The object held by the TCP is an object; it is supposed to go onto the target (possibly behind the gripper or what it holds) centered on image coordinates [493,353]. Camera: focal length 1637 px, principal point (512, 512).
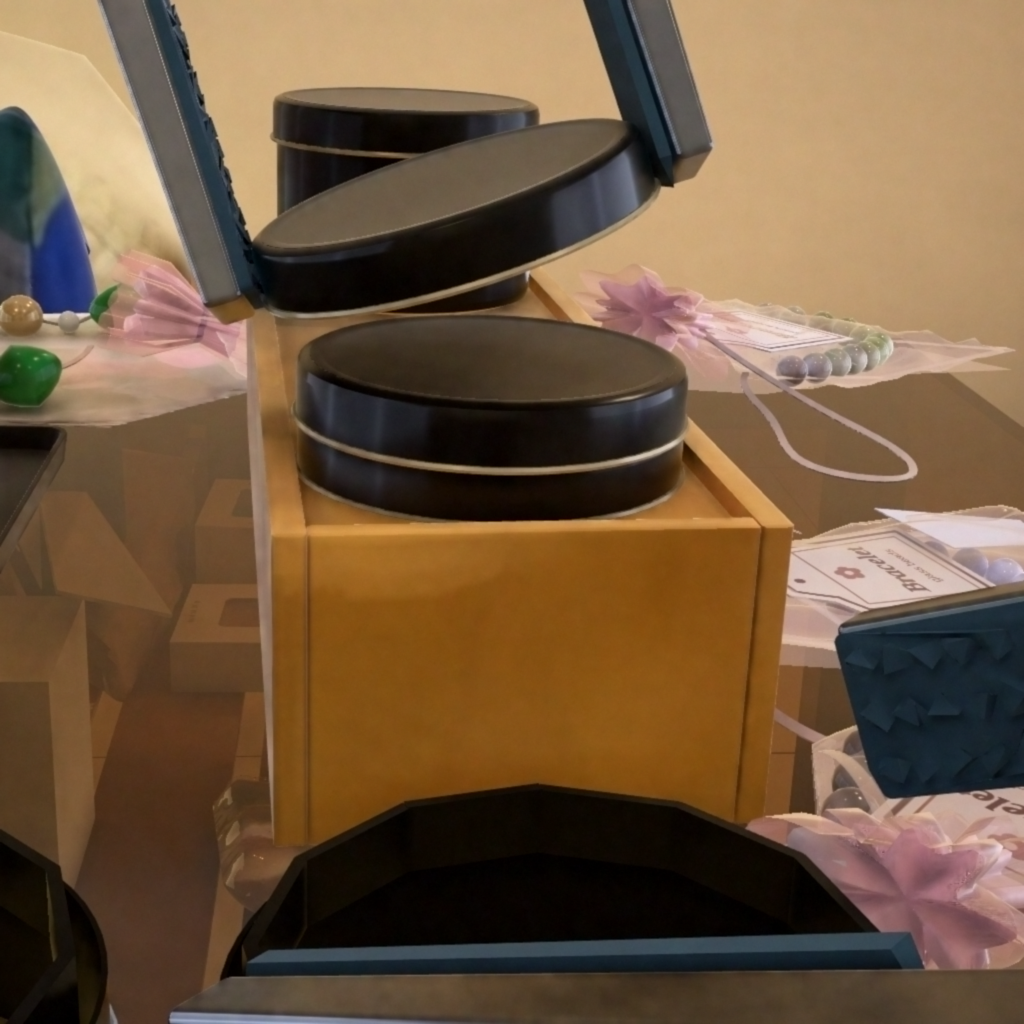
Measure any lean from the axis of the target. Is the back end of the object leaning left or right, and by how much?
Left, 18°
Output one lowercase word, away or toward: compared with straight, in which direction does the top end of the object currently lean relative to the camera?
toward
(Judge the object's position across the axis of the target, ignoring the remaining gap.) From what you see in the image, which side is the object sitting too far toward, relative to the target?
The left
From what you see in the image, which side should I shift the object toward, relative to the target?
The right
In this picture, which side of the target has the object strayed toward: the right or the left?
It has strayed toward the left.
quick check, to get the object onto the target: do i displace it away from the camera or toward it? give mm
away from the camera, 1.4 mm
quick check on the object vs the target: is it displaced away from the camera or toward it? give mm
toward the camera, 1.4 mm
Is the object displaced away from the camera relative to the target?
No
